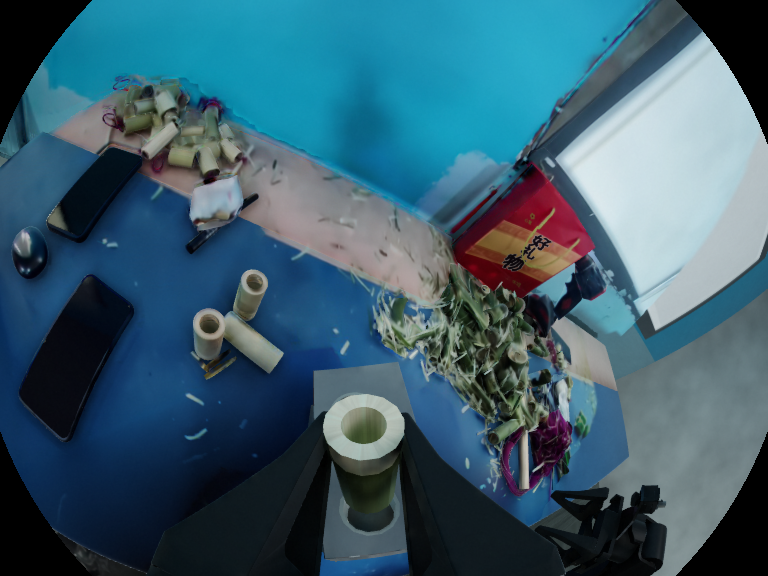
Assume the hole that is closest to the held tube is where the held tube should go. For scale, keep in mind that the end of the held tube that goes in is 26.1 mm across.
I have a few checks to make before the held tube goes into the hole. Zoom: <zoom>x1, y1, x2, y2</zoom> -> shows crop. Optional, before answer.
<zoom>300, 380, 450, 530</zoom>
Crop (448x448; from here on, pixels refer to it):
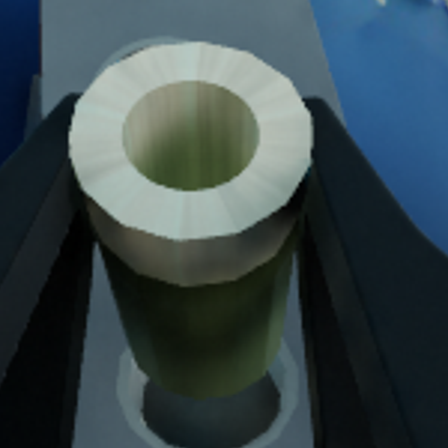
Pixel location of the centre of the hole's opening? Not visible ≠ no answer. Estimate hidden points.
(207, 382)
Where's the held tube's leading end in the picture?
(204, 330)
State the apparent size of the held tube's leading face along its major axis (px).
154
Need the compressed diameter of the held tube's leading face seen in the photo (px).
132
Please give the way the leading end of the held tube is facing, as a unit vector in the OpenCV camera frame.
[-0.02, 0.88, 0.48]
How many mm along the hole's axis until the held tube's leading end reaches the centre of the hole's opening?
Unclear from nearly end-on: about 28 to 48 mm. A look from the side would settle it.
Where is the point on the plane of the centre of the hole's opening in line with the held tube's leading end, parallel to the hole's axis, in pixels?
(209, 373)
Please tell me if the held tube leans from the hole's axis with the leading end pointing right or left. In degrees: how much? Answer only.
0°
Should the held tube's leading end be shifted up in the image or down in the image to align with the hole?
down
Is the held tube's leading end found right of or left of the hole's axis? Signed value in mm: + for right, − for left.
0.4
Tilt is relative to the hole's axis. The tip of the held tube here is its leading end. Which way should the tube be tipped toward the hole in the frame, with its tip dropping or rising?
rising
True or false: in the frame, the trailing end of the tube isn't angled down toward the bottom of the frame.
True
